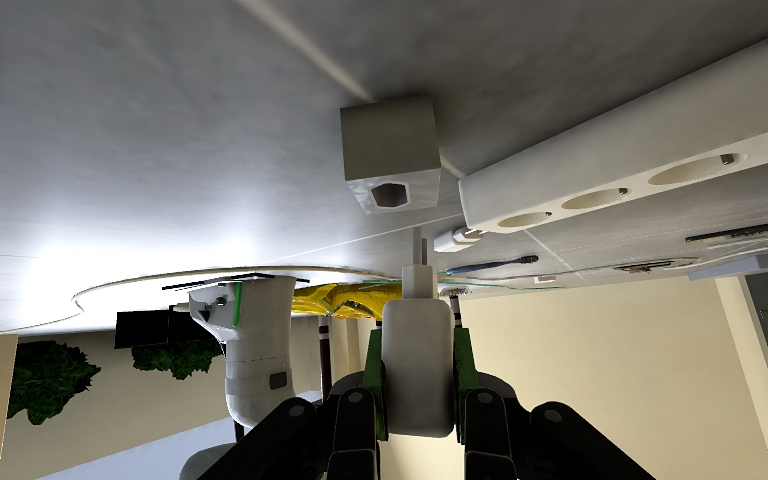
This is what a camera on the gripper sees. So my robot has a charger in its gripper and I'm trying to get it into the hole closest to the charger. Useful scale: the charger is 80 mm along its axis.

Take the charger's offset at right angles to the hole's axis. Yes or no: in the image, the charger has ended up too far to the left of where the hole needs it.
No
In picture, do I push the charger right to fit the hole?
No
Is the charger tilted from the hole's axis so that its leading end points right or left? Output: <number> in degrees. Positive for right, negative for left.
+6
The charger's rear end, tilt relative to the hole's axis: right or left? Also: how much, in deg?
left, 6°
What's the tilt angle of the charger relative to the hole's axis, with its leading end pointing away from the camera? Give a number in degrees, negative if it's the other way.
+4
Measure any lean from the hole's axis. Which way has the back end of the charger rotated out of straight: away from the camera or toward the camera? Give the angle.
Toward the camera, 4°
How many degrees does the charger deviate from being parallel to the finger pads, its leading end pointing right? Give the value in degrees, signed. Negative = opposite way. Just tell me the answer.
+1
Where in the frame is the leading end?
(420, 234)
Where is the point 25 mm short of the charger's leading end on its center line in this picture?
(420, 287)
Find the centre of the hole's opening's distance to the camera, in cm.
16.3 cm
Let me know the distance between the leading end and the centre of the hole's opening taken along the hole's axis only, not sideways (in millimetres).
20.1 mm
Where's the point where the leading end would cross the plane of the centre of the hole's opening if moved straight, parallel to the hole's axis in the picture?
(415, 193)
